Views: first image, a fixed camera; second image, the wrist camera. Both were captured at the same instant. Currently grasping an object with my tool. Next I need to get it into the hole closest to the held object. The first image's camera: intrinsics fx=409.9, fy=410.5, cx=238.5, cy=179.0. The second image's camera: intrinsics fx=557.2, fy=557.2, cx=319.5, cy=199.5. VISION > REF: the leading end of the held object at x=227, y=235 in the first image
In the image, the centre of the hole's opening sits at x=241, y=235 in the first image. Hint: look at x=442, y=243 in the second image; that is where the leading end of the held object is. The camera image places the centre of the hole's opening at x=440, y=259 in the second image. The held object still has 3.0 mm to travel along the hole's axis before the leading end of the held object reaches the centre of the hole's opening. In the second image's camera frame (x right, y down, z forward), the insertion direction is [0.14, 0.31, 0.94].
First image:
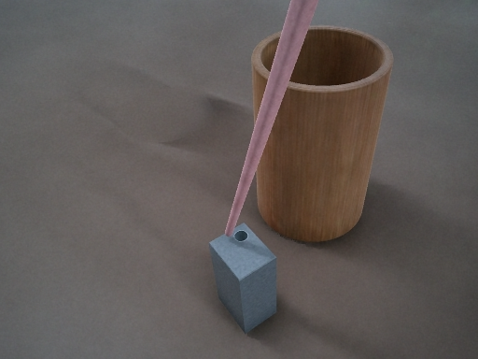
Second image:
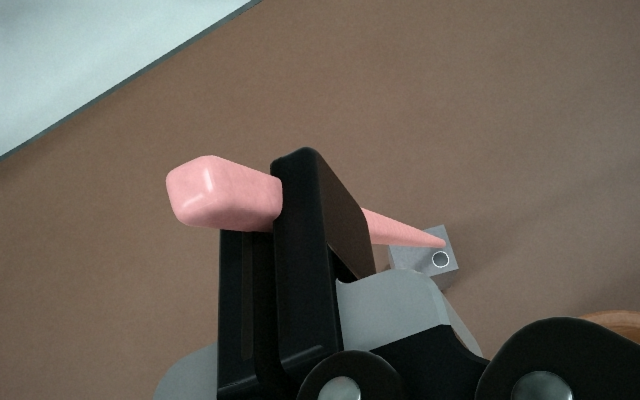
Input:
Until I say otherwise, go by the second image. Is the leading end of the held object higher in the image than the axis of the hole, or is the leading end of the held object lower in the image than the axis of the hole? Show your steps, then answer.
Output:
Lower end at x=442, y=243, hole at x=440, y=259
Gap along the axis ≈ 3.0 mm
Pushed straight in, it lands at x=441, y=245
Its miss has a component of 14.1 px up in the image
Scale that way ≈ 1.95 px/mm
Offset = 14.1 / 1.95 = 7.2 mm
=> Higher
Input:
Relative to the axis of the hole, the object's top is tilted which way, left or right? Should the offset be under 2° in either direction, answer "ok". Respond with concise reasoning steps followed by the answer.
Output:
Lower end at x=442, y=243
50 mm back along its center line: x=426, y=240
If it were straight, that would be at x=450, y=215
The difference has a component of 24.4 px left
At about 2.46 px/mm, that's 24.4 / 2.46 = 9.9 mm
Its top leans asin(9.9 / 50) = 11° that way, so its lower end points right
=> Left
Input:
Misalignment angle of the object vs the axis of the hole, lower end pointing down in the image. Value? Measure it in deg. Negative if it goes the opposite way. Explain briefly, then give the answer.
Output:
Lower end at x=442, y=243
50 mm back along its center line: x=426, y=240
If it were straight, that would be at x=450, y=215
The difference has a component of 22.8 px down in the image
At about 2.33 px/mm, that's 22.8 / 2.33 = 9.8 mm
Its top leans asin(9.8 / 50) = 11° that way, so its lower end points up in the image
=> -11
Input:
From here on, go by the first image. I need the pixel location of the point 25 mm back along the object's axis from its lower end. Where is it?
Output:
x=236, y=209
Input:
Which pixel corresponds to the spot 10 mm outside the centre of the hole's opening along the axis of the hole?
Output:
x=240, y=224
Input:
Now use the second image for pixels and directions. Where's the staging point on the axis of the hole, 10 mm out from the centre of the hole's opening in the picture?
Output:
x=441, y=255
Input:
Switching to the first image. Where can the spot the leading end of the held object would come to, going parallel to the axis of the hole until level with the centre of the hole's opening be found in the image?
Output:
x=228, y=238
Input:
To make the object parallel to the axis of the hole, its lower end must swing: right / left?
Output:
Right
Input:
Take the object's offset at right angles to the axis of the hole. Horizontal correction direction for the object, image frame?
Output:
right
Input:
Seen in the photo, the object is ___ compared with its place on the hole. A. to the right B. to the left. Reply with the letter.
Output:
B
